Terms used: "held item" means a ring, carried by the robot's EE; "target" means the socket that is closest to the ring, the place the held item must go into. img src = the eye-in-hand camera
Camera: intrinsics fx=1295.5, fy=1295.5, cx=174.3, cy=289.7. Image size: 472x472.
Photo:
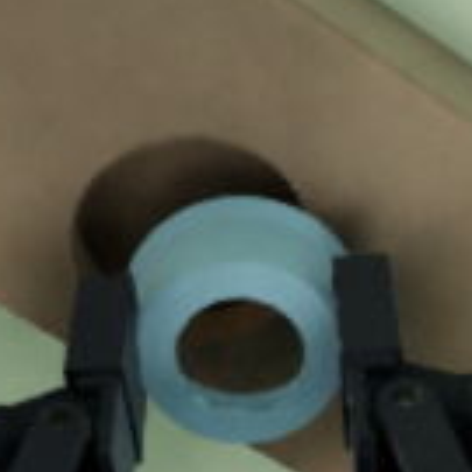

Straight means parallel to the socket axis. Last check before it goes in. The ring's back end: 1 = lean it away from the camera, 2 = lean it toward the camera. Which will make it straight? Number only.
1
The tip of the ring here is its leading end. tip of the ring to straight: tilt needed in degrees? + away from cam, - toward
-5°
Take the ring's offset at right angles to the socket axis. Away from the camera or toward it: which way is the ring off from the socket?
away
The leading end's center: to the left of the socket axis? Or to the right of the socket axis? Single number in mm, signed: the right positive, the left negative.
8.0
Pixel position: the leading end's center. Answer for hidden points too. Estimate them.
(241, 305)
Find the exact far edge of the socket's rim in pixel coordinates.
(188, 345)
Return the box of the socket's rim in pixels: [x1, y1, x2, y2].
[70, 136, 310, 345]
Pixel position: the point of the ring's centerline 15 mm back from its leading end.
(239, 354)
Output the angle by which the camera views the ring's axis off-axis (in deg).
27°
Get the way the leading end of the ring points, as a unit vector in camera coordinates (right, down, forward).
[0.06, -0.44, 0.90]
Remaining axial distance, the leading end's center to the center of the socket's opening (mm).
6.9 mm
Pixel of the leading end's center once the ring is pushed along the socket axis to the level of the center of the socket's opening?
(241, 282)
